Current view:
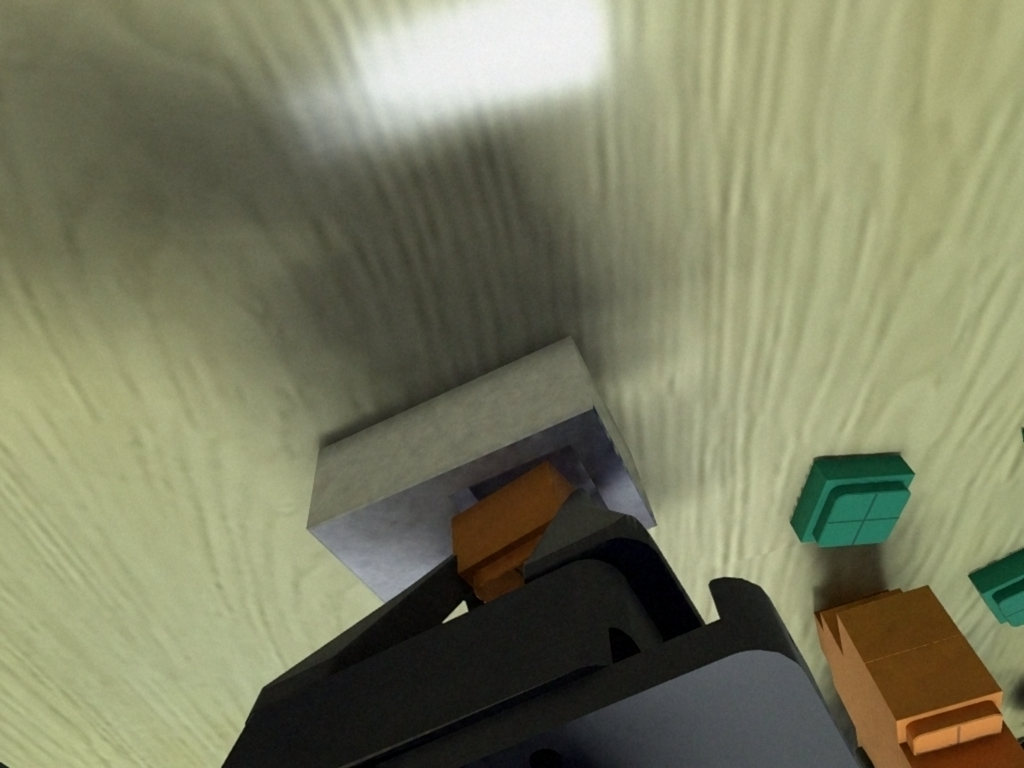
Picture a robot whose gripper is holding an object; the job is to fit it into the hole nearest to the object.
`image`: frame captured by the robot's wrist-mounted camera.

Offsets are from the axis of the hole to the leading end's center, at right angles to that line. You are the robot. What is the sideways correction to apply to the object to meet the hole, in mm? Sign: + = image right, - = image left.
+1 mm
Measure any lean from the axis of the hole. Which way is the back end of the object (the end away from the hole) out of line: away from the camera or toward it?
Toward it
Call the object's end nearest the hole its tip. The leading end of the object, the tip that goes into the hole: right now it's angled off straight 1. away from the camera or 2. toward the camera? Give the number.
1
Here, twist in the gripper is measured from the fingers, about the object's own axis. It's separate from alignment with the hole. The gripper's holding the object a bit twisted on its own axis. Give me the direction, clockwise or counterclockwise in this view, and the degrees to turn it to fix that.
Clockwise, 5°
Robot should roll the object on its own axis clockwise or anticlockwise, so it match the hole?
clockwise
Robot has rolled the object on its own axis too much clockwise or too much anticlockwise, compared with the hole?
anticlockwise
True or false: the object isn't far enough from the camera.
False
